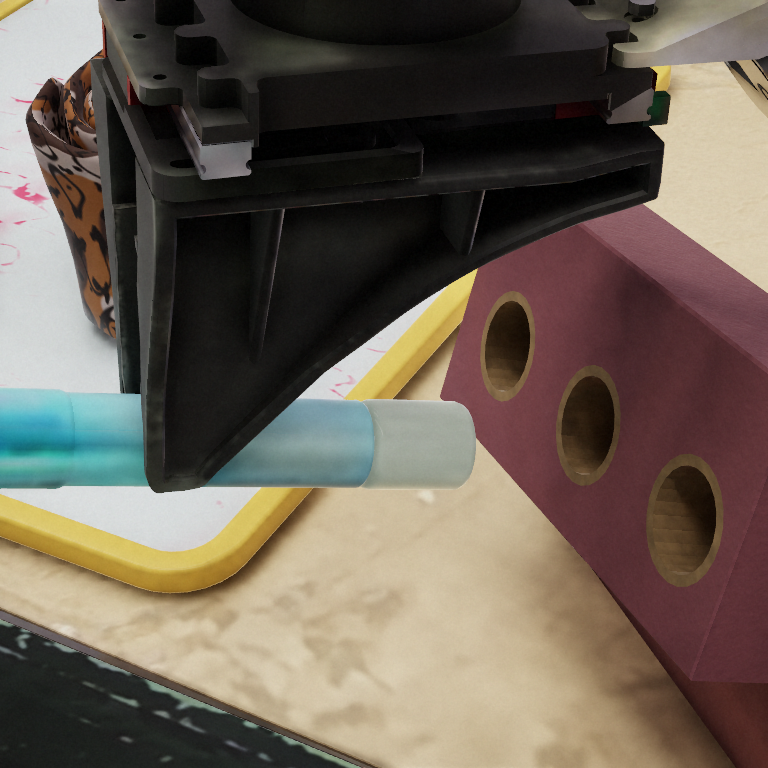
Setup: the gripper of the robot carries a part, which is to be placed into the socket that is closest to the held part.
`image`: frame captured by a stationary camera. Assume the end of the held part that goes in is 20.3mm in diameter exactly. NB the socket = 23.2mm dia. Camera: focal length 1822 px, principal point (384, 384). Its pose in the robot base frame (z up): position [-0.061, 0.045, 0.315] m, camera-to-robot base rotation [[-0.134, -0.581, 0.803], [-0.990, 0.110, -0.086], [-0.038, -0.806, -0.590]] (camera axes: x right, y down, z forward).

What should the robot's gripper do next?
Swing the part's rear end 4° up in the image and 2° toward the camera, pivoting on its leading end. Move the part 8 mm up in the image and 7 mm toward the camera. Then push it straight in.
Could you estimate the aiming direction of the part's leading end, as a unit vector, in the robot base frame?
[0.17, -0.94, -0.28]
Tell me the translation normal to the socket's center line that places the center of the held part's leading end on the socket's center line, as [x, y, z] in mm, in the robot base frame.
[-1.0, -3.9, 9.4]
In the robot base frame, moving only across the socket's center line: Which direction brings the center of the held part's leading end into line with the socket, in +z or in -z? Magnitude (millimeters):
9 mm +z
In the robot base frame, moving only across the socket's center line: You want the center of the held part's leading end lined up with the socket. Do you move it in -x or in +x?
-x
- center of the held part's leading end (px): (460, 445)
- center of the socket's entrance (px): (587, 425)
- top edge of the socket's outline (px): (591, 375)
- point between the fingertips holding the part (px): (202, 449)
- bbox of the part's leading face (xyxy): [442, 402, 479, 489]
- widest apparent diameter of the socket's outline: 100 px
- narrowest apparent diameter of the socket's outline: 53 px
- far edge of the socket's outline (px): (561, 423)
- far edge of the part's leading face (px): (442, 443)
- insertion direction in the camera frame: [0.90, 0.10, 0.42]
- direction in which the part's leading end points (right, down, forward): [0.92, 0.03, 0.38]
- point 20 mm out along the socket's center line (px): (513, 417)
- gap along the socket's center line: 29 mm
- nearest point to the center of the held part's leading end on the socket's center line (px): (477, 414)
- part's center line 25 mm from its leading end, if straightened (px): (362, 436)
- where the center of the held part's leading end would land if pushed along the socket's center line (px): (569, 455)
